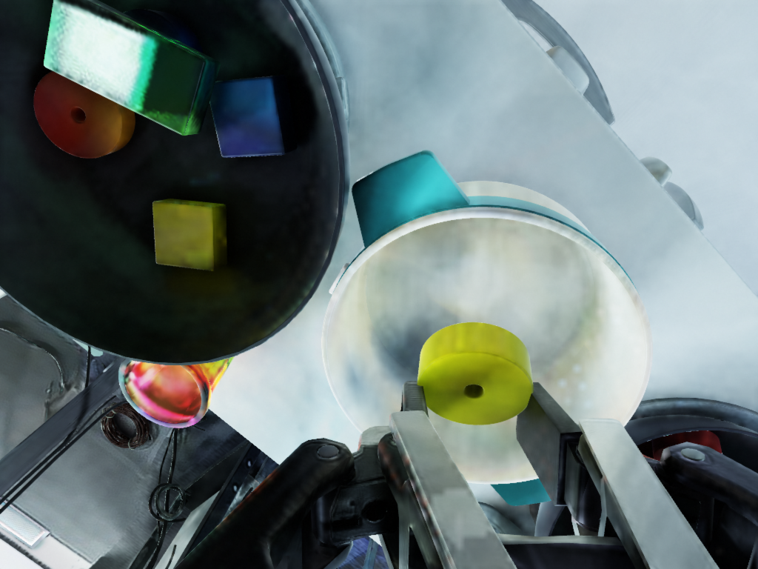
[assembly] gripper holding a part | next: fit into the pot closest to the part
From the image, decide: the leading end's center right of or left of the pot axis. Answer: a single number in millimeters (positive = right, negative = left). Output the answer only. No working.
-1
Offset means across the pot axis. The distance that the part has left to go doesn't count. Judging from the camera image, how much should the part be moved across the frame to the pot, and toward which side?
1 mm toward the right
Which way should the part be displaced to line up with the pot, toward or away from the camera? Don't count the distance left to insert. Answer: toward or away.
away
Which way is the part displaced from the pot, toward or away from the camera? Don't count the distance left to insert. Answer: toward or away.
toward
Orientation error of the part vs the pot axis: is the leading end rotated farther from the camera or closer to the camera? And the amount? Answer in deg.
Closer, 13.4 deg
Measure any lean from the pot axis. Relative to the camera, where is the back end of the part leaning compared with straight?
Away from the camera
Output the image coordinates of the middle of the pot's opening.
(476, 366)
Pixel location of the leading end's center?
(473, 360)
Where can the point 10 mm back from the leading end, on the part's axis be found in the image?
(473, 383)
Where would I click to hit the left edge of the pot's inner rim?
(328, 363)
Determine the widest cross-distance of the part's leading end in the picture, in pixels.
109 px
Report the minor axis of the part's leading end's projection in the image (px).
74 px
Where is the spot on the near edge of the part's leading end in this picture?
(473, 320)
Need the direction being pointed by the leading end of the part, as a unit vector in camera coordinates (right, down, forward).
[0.15, -0.62, 0.77]
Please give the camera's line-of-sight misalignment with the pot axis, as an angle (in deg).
34.6 deg
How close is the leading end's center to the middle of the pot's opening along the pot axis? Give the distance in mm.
16 mm
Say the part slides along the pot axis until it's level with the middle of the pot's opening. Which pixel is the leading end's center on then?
(473, 336)
